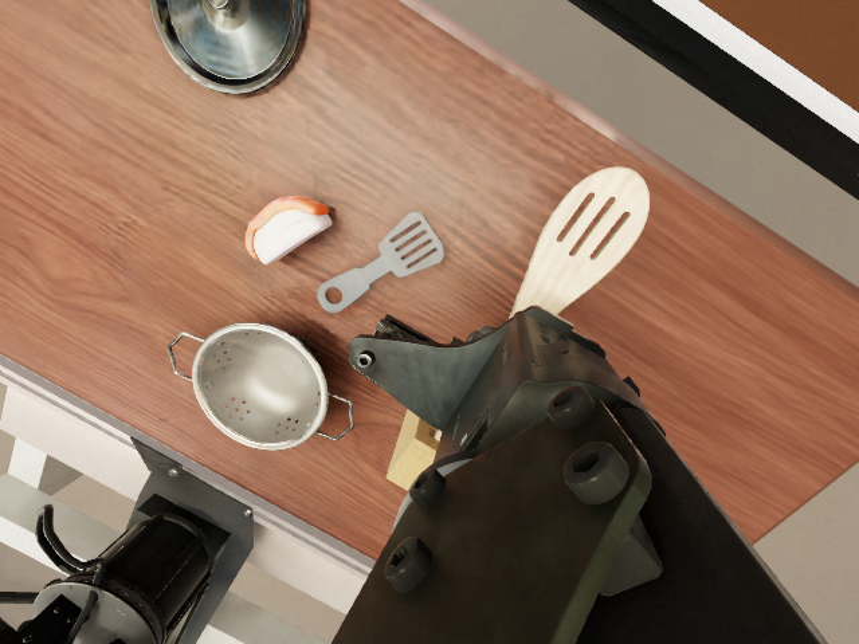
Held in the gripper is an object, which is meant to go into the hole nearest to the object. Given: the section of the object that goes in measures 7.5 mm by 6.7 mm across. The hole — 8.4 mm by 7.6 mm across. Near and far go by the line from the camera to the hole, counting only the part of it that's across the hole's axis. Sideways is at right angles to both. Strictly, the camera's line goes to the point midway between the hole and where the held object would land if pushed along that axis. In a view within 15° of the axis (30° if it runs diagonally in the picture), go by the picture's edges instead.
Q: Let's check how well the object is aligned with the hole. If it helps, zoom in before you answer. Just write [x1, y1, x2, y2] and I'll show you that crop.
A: [390, 360, 530, 500]
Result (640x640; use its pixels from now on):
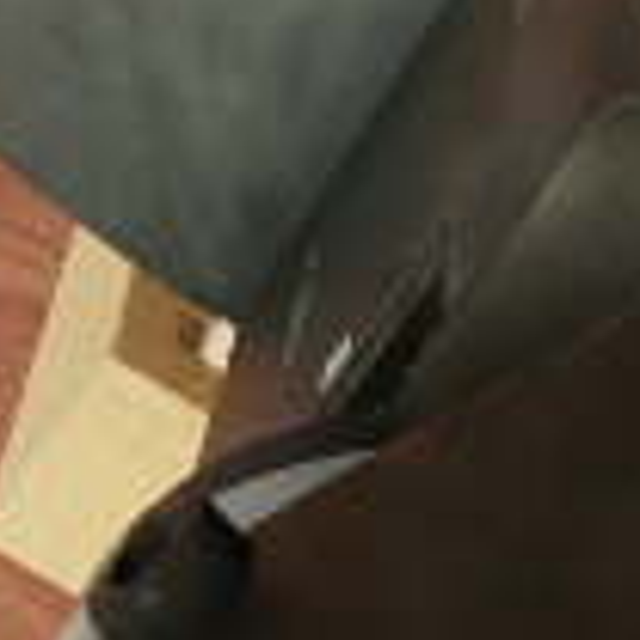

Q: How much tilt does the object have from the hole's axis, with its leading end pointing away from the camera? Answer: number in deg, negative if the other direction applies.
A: 9

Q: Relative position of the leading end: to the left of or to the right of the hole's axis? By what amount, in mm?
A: 3.0 mm right

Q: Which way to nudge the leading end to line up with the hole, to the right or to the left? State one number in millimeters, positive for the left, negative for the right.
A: 3.0

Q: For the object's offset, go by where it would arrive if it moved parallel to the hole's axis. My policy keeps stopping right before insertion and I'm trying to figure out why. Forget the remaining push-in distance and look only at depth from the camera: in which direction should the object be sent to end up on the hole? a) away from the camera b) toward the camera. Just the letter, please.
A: a

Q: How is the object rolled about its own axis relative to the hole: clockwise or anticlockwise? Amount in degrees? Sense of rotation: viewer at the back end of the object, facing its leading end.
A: Hard to tell from this view: probably between 30° clockwise and 13° anticlockwise. I'd look again from closer, or from another side.

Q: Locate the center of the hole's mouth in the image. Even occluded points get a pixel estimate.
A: (207, 343)

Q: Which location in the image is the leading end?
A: (228, 360)

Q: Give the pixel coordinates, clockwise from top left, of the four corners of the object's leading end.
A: (207, 325), (261, 358), (250, 395), (193, 361)

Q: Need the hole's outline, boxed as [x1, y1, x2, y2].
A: [174, 307, 240, 381]

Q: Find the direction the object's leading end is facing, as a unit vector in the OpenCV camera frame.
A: [-0.46, 0.78, 0.43]

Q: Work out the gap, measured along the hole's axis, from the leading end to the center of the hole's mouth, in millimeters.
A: 1.9

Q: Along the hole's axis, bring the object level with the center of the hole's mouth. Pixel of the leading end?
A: (219, 371)

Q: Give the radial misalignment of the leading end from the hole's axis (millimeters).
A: 4.3
